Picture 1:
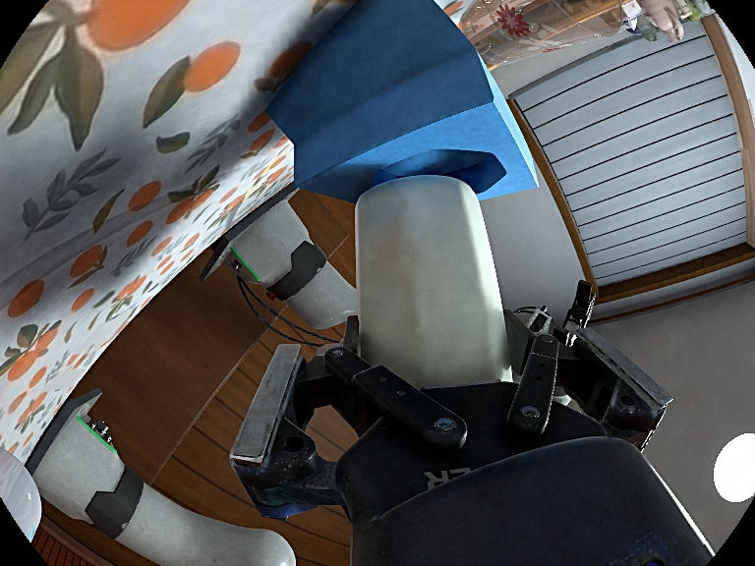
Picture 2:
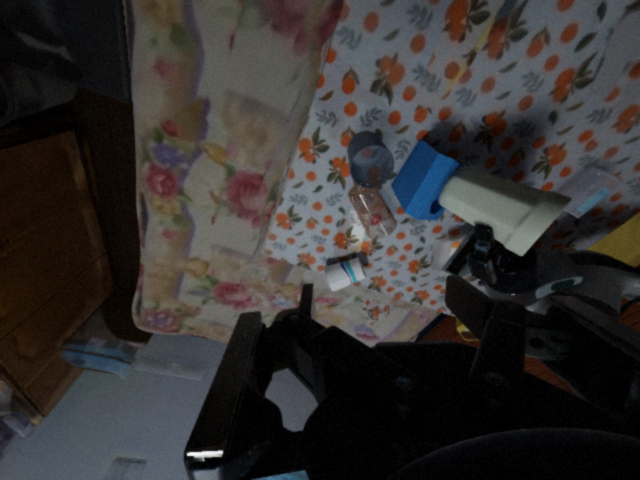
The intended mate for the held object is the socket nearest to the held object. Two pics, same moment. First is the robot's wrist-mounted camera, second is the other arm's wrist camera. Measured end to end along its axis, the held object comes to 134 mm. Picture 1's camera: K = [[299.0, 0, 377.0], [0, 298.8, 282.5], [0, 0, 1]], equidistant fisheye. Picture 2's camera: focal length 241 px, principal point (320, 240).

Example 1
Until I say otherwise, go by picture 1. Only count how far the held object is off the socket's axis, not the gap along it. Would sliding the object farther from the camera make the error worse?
Yes

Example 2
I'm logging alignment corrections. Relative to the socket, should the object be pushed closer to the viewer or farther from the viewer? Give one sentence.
It should be pushed closer to the viewer.

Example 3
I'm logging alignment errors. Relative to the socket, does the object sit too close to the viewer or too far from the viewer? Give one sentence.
It sits too far from the viewer.

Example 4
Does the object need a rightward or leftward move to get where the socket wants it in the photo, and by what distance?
Rightward, 14.6 mm

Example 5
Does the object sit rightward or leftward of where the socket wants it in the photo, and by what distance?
Leftward, 14.6 mm
